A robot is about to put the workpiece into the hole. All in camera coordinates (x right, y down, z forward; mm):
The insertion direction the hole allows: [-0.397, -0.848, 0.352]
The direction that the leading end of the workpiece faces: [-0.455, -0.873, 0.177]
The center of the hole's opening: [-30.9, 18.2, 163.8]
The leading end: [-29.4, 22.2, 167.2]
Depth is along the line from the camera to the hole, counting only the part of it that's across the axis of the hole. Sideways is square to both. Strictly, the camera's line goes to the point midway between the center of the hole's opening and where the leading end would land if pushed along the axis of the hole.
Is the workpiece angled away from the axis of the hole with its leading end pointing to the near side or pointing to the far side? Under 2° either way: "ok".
near side
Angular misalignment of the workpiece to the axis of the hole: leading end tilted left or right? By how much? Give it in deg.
left, 5°
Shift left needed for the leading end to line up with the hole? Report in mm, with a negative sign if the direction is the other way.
0.8
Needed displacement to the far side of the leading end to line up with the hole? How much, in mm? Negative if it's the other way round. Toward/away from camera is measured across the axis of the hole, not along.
-4.7
